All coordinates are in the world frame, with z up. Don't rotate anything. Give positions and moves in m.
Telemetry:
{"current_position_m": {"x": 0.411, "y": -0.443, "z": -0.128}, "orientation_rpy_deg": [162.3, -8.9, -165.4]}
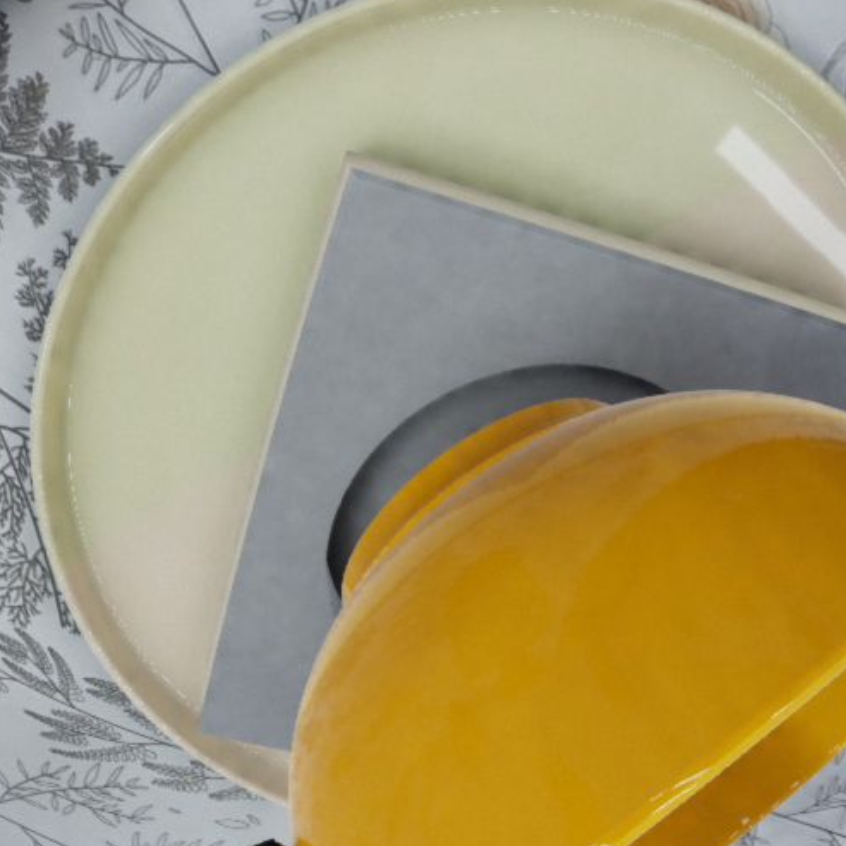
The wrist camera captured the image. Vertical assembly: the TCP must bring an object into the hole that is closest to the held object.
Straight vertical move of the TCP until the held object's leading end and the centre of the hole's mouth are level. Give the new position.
{"x": 0.411, "y": -0.443, "z": -0.155}
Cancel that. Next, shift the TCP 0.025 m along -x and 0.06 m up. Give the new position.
{"x": 0.386, "y": -0.443, "z": -0.068}
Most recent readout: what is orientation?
[162.3, -8.9, -165.4]
